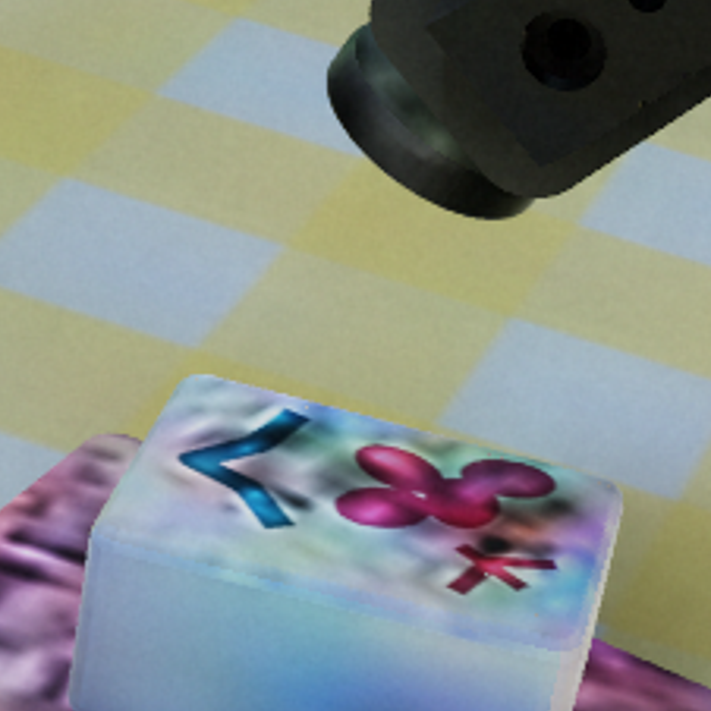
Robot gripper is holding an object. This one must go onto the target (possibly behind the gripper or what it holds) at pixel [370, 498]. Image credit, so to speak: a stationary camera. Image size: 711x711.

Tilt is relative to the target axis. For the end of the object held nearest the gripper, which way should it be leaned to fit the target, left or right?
left
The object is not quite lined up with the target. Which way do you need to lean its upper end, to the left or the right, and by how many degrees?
To the left, 23°
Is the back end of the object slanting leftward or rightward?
It slants rightward.
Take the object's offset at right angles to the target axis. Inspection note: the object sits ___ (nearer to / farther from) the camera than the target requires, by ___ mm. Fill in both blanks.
Farther from, 8.5 mm
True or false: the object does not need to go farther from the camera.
True
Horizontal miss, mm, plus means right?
-1.1 mm
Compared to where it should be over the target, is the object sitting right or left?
left
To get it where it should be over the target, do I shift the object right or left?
right
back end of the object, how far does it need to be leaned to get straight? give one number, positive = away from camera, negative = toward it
+5°
